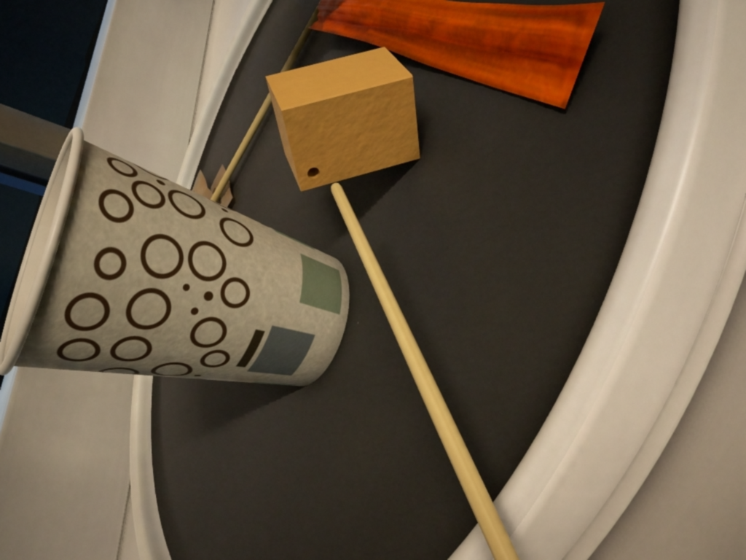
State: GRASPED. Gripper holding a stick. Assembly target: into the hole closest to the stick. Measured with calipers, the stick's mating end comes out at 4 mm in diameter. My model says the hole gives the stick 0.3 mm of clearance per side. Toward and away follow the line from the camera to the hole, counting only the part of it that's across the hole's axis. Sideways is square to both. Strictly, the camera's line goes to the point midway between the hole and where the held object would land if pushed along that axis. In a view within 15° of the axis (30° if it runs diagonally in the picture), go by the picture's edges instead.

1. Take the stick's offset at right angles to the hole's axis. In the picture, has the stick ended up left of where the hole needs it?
No

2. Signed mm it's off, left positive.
-4.8 mm

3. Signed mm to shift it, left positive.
4.8 mm

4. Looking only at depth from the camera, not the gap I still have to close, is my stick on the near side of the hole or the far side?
It's on the near side.

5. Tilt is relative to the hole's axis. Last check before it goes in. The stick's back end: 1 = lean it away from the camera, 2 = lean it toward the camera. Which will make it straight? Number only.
2

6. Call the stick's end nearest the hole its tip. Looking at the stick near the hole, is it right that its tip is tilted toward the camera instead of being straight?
Yes

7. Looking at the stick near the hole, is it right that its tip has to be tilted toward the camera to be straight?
No
